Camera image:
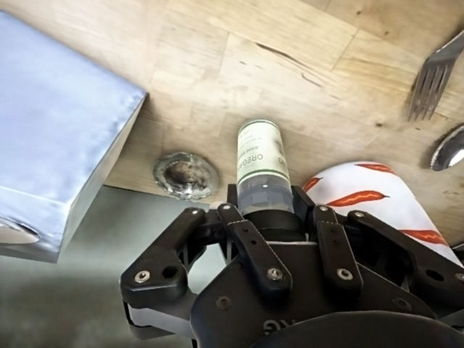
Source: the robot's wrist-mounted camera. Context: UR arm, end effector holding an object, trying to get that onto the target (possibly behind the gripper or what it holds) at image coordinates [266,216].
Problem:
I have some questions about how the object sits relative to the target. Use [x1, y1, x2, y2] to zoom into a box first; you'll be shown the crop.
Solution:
[210, 160, 330, 280]
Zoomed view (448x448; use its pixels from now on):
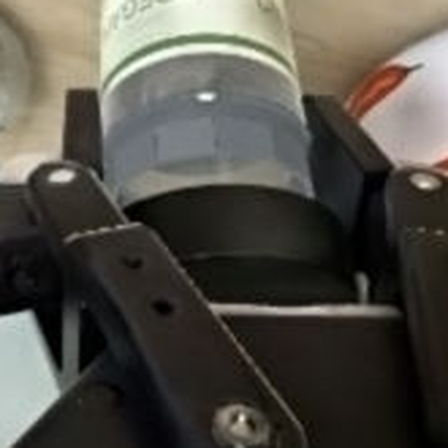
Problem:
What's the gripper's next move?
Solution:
Move the object 3.5 mm further from the camera. Then guide it straight on.
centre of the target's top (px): [208, 212]
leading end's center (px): [214, 250]
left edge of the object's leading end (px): [88, 261]
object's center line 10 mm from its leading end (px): [220, 299]
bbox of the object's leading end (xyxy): [87, 182, 345, 303]
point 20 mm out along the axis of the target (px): [218, 303]
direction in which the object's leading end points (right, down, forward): [0.00, -0.75, 0.66]
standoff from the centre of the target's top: 10.6 mm
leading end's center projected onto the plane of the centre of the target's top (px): [209, 203]
